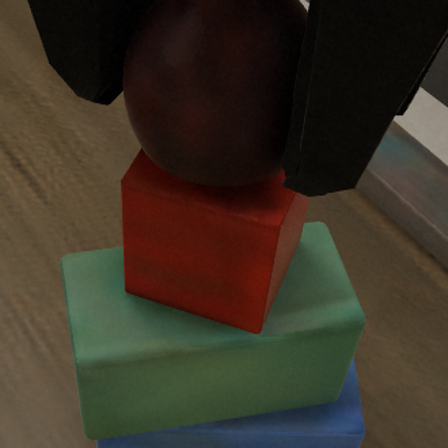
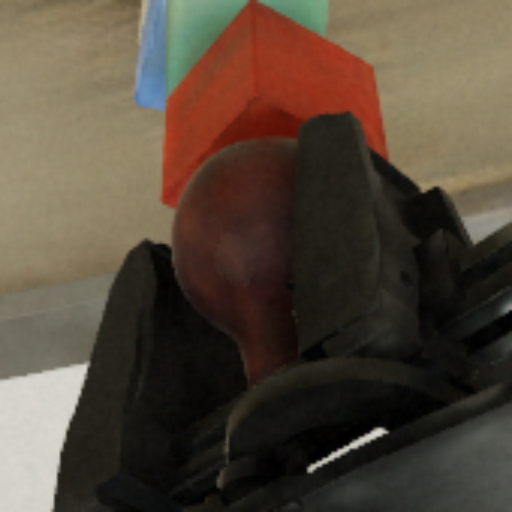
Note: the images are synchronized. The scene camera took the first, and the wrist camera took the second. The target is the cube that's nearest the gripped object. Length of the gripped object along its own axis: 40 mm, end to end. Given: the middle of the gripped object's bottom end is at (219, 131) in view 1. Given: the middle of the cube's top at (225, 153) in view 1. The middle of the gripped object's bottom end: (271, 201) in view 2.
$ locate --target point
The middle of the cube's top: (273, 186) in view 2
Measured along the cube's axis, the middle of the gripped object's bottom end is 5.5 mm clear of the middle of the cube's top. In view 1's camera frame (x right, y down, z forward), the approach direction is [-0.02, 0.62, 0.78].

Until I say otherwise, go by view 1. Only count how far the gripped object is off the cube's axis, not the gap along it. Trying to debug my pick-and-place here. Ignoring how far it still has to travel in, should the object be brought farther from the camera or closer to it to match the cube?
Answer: Farther

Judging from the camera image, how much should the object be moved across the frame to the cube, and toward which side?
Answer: 1.4 mm toward the right

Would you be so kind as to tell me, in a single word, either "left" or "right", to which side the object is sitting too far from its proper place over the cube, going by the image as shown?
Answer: left
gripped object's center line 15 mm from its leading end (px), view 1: (227, 50)
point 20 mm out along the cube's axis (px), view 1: (235, 50)
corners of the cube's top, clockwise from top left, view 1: (175, 90), (325, 125), (286, 228), (117, 184)
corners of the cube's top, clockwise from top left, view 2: (250, 92), (393, 167), (293, 269), (155, 206)
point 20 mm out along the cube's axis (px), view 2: (277, 272)
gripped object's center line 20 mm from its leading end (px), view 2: (274, 291)
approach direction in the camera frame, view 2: [-0.06, -0.70, 0.71]
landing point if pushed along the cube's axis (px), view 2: (270, 179)
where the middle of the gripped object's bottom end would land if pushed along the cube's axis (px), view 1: (217, 156)
